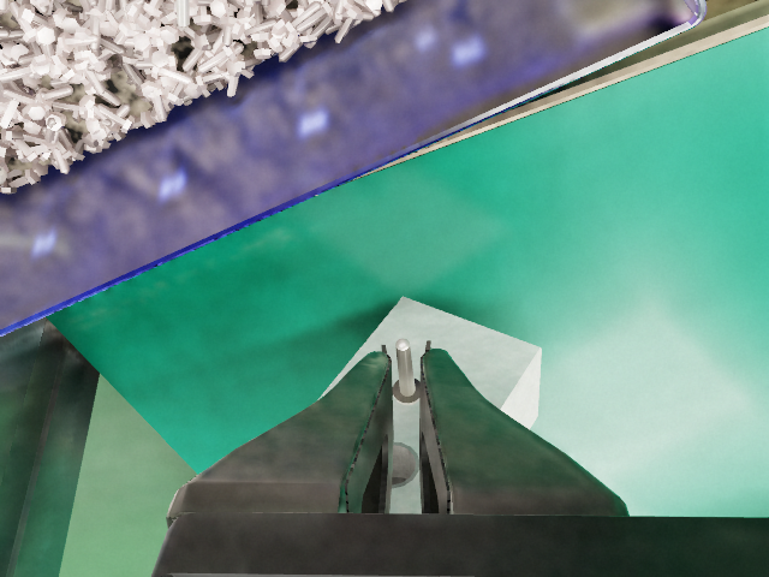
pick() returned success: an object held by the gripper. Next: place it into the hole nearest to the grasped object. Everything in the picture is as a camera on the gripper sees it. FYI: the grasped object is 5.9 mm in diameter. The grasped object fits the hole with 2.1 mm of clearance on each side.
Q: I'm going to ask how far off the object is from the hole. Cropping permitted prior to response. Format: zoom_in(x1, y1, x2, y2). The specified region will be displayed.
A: zoom_in(280, 220, 590, 530)
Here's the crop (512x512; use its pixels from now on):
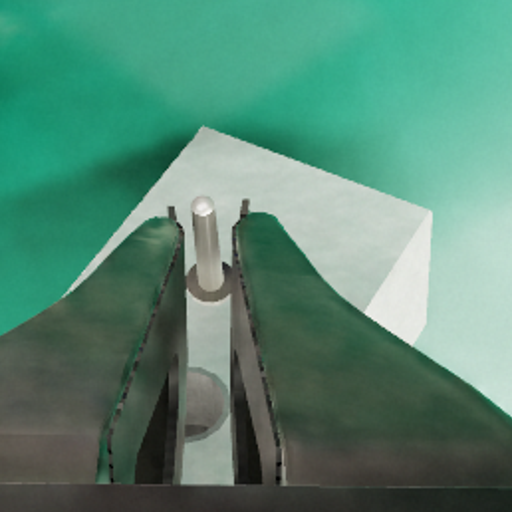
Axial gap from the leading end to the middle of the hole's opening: 22 mm
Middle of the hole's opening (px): (184, 403)
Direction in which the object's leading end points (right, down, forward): [0.07, 0.59, 0.81]
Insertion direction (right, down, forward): [0.08, 0.72, 0.69]
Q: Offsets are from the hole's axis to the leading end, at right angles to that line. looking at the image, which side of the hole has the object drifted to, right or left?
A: right
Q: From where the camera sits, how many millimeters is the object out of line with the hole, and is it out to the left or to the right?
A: 5 mm, to the right
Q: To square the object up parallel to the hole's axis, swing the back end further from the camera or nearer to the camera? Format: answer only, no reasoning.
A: Further
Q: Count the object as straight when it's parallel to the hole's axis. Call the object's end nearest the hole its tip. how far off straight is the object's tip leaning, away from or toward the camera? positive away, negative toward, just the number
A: +10°
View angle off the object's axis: 29°
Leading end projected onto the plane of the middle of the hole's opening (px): (222, 400)
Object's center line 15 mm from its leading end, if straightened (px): (203, 204)
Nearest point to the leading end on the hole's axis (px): (170, 293)
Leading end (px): (211, 289)
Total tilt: 10°
